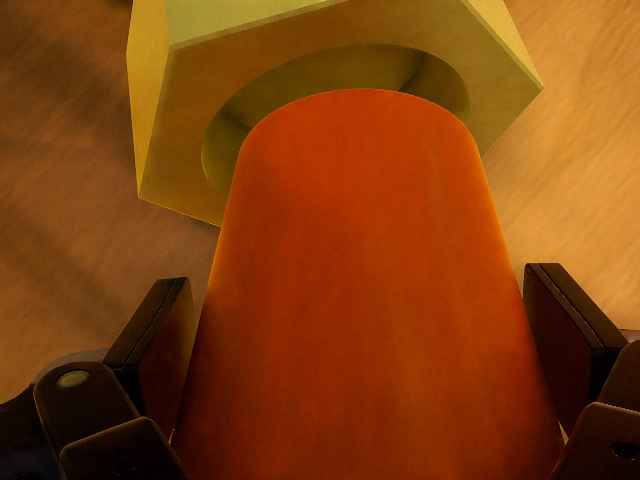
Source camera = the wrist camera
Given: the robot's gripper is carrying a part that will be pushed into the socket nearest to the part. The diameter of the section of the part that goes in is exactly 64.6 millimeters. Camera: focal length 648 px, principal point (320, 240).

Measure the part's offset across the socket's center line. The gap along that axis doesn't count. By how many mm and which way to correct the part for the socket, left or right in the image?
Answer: 3.7 mm left
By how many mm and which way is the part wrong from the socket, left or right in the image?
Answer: 3.7 mm right
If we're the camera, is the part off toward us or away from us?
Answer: toward us
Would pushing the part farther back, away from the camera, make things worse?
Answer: No
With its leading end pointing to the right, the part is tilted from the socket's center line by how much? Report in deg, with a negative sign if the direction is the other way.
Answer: 12
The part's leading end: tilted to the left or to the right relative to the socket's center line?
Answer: right
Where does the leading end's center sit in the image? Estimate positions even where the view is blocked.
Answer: (356, 156)
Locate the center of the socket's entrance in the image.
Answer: (338, 145)
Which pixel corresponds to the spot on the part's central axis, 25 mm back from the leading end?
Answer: (358, 249)
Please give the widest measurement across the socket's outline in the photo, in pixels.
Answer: 276
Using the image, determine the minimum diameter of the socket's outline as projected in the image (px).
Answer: 162
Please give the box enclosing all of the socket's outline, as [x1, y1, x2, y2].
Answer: [201, 44, 470, 217]
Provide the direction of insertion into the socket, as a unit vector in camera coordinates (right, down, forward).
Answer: [-0.20, -0.86, 0.46]
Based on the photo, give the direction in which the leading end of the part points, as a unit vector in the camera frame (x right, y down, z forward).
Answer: [0.00, -0.90, 0.44]
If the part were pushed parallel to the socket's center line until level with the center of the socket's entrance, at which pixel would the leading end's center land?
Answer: (349, 131)
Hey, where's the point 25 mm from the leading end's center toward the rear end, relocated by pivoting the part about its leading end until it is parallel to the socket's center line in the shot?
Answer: (381, 245)
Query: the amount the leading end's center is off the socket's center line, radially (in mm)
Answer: 5.8
